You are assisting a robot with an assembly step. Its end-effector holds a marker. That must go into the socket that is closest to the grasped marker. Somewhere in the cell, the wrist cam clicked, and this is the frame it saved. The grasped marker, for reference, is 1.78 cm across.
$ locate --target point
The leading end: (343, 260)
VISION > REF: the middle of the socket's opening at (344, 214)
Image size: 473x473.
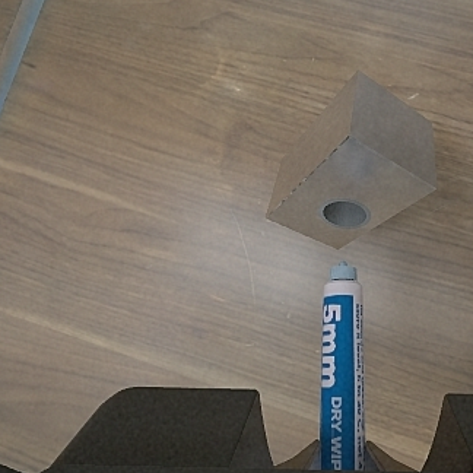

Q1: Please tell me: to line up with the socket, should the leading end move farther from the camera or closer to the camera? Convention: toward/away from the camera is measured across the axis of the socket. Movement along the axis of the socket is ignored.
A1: closer
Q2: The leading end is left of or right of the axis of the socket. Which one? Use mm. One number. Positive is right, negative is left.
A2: 2.0
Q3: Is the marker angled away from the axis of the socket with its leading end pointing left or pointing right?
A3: left
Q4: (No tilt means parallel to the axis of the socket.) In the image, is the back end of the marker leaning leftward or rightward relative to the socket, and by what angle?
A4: Rightward, 6.3°
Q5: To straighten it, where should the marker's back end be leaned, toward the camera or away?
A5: It should be leaned toward the camera.
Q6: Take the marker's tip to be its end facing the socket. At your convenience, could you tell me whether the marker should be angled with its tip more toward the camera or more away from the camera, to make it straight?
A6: Away
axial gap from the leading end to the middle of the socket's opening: 22.0 mm
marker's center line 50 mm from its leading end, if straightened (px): (329, 375)
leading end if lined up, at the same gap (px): (339, 253)
